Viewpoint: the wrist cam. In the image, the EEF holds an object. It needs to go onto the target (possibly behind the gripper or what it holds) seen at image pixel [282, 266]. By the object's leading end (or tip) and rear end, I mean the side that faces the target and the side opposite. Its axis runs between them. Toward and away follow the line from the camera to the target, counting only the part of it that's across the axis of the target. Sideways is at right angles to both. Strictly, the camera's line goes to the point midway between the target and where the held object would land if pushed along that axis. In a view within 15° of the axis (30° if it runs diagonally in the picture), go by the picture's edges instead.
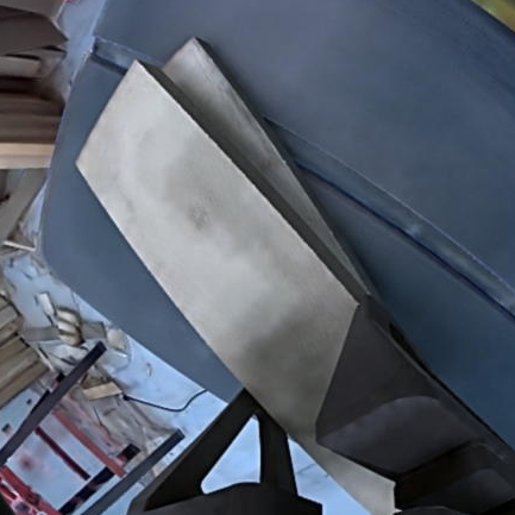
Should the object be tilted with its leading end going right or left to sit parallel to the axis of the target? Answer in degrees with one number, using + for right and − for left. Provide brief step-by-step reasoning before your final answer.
Leading end at (284, 307)
10 mm back along its center line: (275, 316)
If it were straight, that would be at (278, 320)
The difference has a component of 4.6 px left
At about 2.6 px/mm, that's 4.6 / 2.6 = 1.8 mm
Its rear end leans asin(1.8 / 10) = 10° that way, so its leading end points right
So: -10

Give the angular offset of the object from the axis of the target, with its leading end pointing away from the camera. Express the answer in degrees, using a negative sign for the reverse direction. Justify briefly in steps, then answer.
If it were straight, the object would be seen about 32° from end-on
It's seen about 29° from end-on
Its rear end leans 32 - 29 = 3° closer to the camera, so its leading end points farther from the camera
So: 3

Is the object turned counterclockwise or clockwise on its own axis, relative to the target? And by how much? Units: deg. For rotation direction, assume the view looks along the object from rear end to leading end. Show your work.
Across its leading end, its midline runs from (125, 117) to (446, 488)
Matched to the target, that would run from (154, 79) to (402, 503)
So it's rolled about 12° counterclockwise
So: 12 degrees counterclockwise

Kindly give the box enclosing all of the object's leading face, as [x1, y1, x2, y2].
[97, 66, 501, 508]

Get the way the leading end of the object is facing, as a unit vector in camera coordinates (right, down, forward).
[0.36, -0.22, 0.91]

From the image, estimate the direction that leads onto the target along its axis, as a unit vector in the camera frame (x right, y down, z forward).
[0.25, -0.36, 0.90]

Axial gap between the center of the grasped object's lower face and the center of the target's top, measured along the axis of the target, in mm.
36.8 mm

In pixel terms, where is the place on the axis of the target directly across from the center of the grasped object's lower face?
(261, 299)

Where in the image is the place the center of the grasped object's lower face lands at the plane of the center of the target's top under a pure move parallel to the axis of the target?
(301, 273)
